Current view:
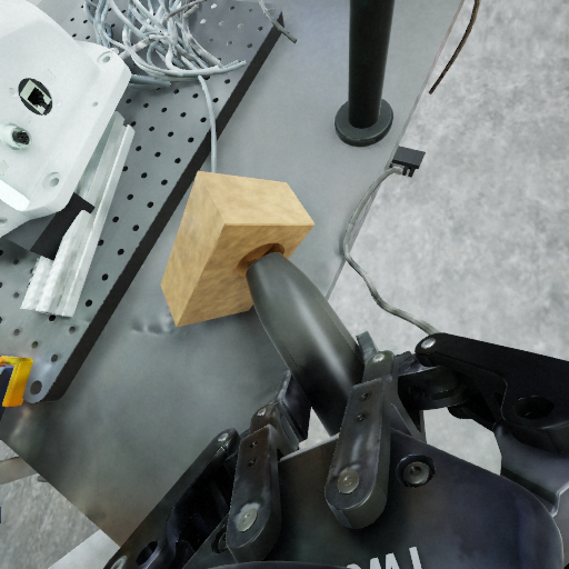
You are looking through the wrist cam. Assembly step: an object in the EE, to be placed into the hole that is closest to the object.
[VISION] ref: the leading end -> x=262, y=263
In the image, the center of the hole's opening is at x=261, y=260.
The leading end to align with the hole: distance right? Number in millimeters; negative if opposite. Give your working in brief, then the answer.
Leading end at x=262, y=263, hole at x=261, y=260
Gap along the axis ≈ 2.5 mm
Pushed straight in, it lands at x=260, y=260
Its miss has a component of 0.3 px left
Scale that way ≈ 1.67 px/mm
Offset = 0.3 / 1.67 = 0.2 mm
=> 0.2
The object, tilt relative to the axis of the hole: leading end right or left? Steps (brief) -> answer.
Leading end at x=262, y=263
50 mm back along its center line: x=308, y=335
If it were straight, that would be at x=303, y=337
The difference has a component of 6.3 px right
At about 1.83 px/mm, that's 6.3 / 1.83 = 3.4 mm
Its rear end leans asin(3.4 / 50) = 4° that way, so its leading end points left
=> left
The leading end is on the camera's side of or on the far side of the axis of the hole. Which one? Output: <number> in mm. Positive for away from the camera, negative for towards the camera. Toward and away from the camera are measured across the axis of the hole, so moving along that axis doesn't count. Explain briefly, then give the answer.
Leading end at x=262, y=263, hole at x=261, y=260
Gap along the axis ≈ 2.5 mm
Pushed straight in, it lands at x=260, y=260
Its miss has a component of 0.5 px towards the camera
Scale that way ≈ 0.78 px/mm
Offset = 0.5 / 0.78 = 0.6 mm
=> -0.6
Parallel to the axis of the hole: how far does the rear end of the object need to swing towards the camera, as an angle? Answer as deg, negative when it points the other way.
9
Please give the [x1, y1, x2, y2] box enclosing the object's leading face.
[244, 250, 280, 276]
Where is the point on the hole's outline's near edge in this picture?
x=254, y=248
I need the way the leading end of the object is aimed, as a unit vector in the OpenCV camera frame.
[-0.54, -0.82, 0.21]
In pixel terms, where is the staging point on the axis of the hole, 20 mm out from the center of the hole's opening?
x=276, y=287
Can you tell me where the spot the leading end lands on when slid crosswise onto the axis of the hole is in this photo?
x=262, y=263
